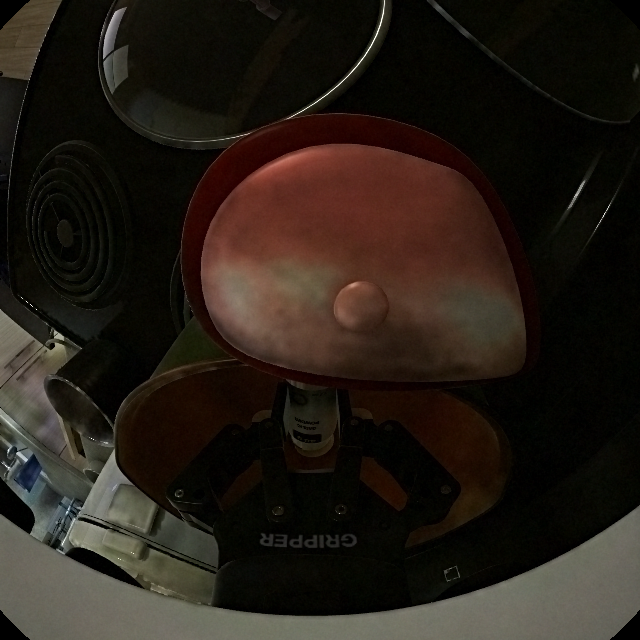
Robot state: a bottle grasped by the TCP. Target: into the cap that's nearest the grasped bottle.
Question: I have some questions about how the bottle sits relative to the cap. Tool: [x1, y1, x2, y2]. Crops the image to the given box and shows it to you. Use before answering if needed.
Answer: [230, 300, 380, 450]
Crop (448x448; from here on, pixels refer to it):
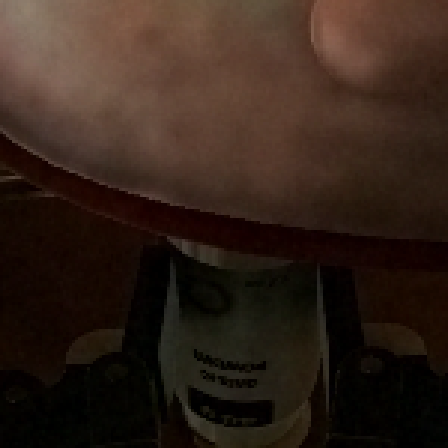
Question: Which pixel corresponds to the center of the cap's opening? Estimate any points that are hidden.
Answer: [244, 398]
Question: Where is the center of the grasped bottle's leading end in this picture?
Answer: [242, 398]
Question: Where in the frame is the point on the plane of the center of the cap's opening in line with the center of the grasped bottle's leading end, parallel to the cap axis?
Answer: [246, 411]
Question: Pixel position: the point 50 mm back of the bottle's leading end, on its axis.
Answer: [244, 305]
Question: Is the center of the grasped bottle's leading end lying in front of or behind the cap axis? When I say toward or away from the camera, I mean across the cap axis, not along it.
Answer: In front
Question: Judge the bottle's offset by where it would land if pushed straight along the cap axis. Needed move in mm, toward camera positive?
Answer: -5 mm
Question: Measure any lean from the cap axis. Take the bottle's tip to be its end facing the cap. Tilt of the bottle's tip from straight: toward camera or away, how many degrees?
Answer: Away, 11°
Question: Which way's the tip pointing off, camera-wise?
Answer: Away from the camera.
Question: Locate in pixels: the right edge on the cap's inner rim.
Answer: [304, 381]
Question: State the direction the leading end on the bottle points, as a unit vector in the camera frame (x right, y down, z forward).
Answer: [-0.03, 0.78, 0.62]
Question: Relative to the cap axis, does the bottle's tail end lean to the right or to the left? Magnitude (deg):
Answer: Right, 8°
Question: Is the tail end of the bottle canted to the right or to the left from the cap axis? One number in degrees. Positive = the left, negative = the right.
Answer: -8
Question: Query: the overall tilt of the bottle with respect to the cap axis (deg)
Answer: 14°
